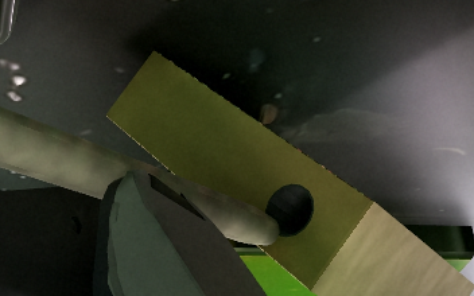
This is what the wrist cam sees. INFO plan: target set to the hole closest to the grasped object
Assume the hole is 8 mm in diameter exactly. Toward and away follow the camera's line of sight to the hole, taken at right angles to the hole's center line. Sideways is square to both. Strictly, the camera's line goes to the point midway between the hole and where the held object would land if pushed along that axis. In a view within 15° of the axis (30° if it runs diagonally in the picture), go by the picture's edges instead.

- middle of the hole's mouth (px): x=289, y=210
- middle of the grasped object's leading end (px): x=273, y=233
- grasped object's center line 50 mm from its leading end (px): x=64, y=160
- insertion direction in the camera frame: [0.57, 0.48, 0.67]
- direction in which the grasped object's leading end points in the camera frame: [0.57, 0.35, 0.75]

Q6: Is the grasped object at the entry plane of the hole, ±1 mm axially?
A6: yes
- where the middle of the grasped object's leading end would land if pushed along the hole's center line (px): x=275, y=234

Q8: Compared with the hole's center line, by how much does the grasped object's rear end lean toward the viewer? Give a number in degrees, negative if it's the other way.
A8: 6

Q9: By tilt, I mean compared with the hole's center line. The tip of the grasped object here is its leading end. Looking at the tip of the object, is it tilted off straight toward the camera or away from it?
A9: Away
